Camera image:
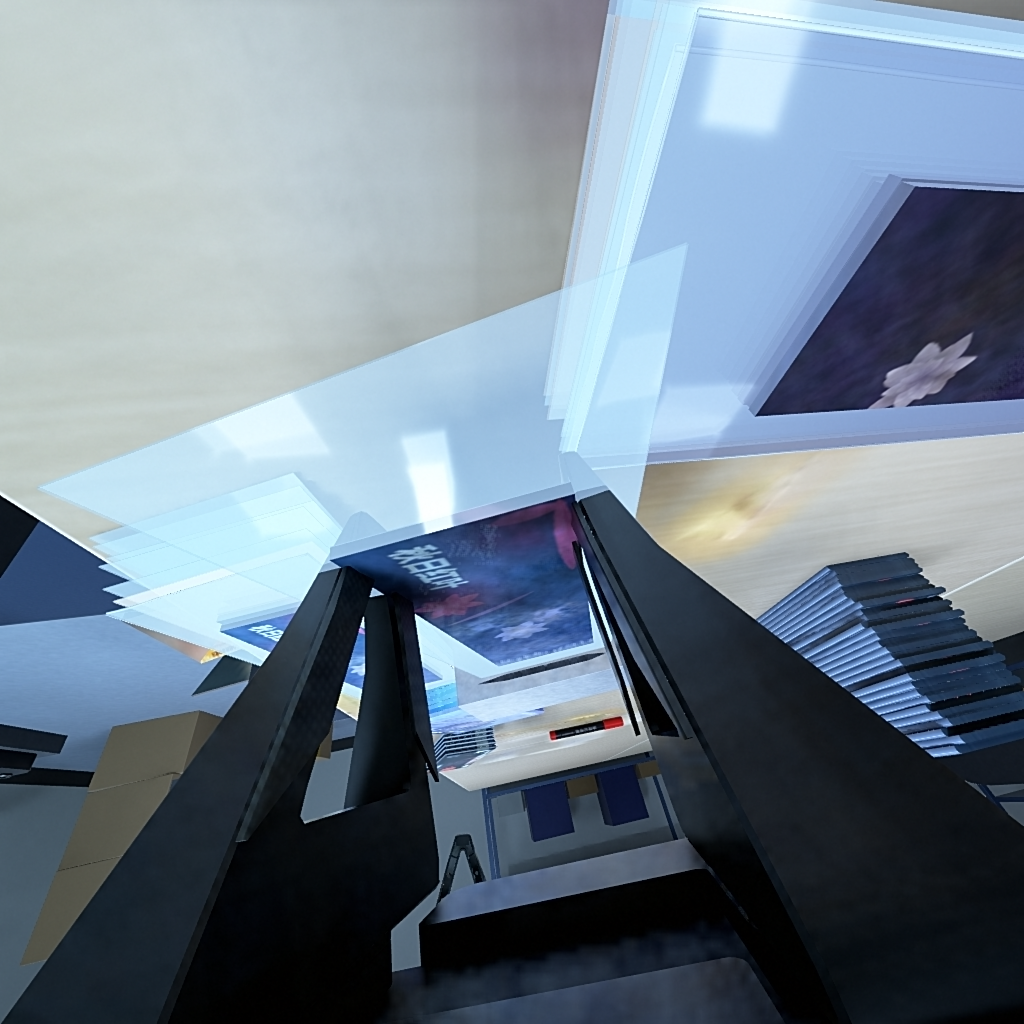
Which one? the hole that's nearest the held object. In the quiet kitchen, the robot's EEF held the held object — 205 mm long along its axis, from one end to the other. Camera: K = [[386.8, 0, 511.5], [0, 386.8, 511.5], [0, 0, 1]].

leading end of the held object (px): [545, 661]
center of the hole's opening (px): [541, 668]
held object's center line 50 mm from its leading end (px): [532, 644]
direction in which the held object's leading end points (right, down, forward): [0.19, 0.49, 0.85]
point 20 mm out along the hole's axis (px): [537, 659]
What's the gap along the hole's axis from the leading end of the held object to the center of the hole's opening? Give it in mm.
Unclear from nearly end-on: probably 0 to 13 mm. A side view would help.
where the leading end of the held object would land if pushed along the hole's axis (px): [547, 666]
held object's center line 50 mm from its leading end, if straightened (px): [533, 633]
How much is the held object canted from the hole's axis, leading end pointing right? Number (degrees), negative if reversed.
+1
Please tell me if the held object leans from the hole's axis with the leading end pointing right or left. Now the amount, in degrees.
right, 1°
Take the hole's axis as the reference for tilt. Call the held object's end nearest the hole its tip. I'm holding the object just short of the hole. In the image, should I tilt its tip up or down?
Down
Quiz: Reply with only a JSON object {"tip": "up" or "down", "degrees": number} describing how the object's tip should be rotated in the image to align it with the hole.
{"tip": "down", "degrees": 6}
